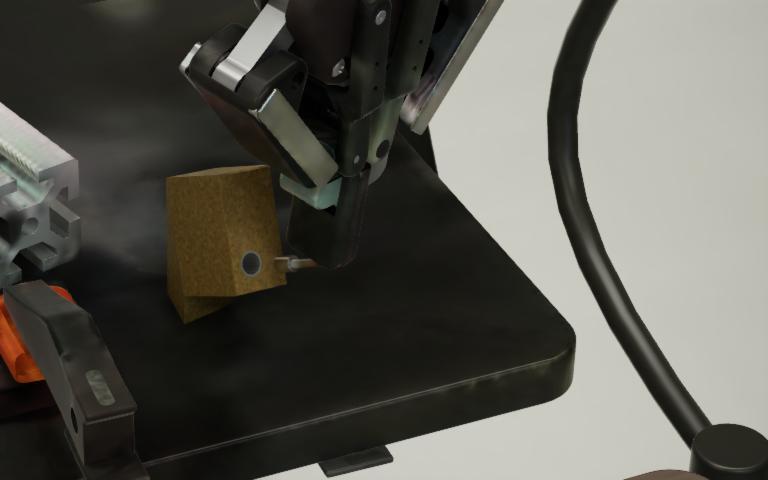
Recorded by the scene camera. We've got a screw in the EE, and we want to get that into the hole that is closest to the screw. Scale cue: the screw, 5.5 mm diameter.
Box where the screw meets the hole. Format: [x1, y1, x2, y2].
[220, 220, 340, 340]
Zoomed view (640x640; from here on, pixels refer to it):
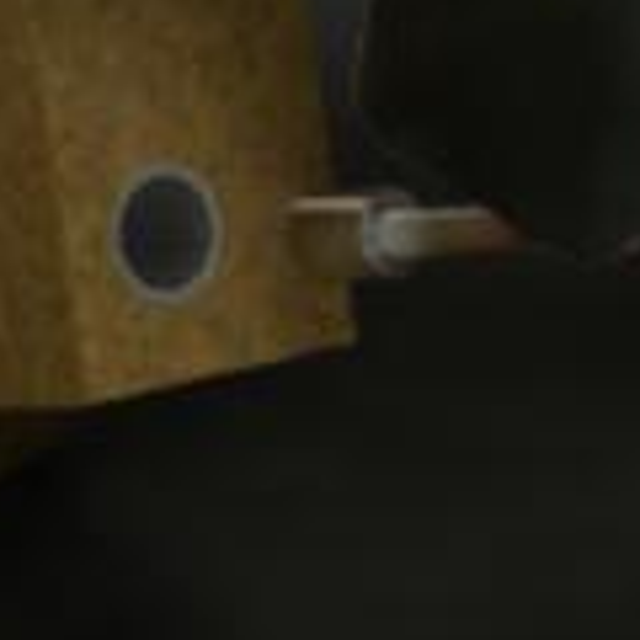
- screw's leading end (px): (315, 236)
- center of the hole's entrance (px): (166, 233)
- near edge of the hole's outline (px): (119, 233)
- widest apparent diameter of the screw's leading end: 90 px
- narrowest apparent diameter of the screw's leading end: 66 px
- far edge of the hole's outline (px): (212, 232)
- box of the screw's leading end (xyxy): [281, 191, 348, 281]
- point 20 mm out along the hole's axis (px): (366, 230)
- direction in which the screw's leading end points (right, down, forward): [-0.70, 0.03, 0.72]
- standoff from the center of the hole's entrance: 0.8 mm
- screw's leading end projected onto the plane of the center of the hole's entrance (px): (307, 236)
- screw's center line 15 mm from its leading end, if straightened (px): (465, 234)
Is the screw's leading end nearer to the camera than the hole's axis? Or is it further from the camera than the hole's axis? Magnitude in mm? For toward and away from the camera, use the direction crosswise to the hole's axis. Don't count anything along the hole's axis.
further, 11.0 mm
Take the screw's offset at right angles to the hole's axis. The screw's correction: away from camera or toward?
Toward the camera.
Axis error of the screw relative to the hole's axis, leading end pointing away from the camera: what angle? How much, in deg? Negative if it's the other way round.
-4
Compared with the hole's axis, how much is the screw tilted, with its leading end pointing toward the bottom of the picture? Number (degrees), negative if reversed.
1
